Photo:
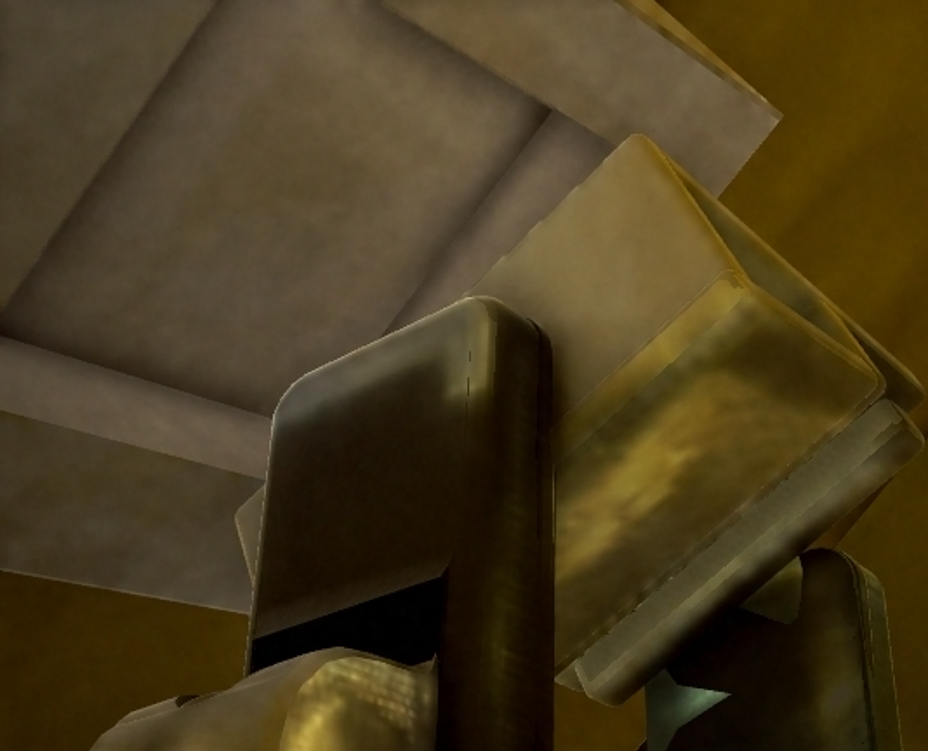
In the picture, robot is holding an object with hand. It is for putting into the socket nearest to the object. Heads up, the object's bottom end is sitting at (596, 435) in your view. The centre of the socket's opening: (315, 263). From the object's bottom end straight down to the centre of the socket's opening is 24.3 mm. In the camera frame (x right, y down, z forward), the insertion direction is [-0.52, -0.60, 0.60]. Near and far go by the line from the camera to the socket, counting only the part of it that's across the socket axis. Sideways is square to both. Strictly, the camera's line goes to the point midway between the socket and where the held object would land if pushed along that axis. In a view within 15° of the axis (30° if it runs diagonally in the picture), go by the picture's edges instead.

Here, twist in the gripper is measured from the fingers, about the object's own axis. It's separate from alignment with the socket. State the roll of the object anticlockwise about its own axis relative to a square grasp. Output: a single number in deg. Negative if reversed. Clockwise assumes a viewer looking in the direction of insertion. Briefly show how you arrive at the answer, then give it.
Across its leading end, its midline runs from (417, 597) to (789, 261)
Square in the fingers, that would run from (413, 596) to (792, 263)
So it's rolled about 1° anticlockwise
Answer: 1
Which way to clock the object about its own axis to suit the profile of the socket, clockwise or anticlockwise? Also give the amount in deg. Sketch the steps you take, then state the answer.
Across its leading end, its midline runs from (417, 597) to (789, 261)
Matched to the socket, that would run from (435, 604) to (774, 249)
So it's rolled about 6° clockwise
Answer: 6 deg anticlockwise
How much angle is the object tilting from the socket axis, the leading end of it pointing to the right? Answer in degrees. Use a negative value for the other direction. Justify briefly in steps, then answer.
Leading end at (596, 435)
10 mm back along its center line: (641, 519)
If it were straight, that would be at (659, 515)
The difference has a component of 17.9 px to the left
At about 12.73 px/mm, that's 17.9 / 12.73 = 1.4 mm
Its tail end leans asin(1.4 / 10) = 8° that way, so its leading end points to the right
Answer: 8
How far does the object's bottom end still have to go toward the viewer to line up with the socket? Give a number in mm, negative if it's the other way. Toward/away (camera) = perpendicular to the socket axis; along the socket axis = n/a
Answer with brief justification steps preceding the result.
Leading end at (596, 435), socket at (315, 263)
Gap along the axis ≈ 24.3 mm
Pushed straight in, it lands at (466, 270)
Its miss has a component of 93.4 px away from the viewer
Scale that way ≈ 8.24 px/mm
Offset = 93.4 / 8.24 = 11.3 mm
Answer: 11.3
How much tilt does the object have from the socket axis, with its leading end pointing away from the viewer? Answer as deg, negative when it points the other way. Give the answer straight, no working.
5
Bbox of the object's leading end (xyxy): [227, 123, 911, 666]
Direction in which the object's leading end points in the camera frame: [-0.38, -0.63, 0.67]
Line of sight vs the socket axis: 42 deg
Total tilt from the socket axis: 9 deg
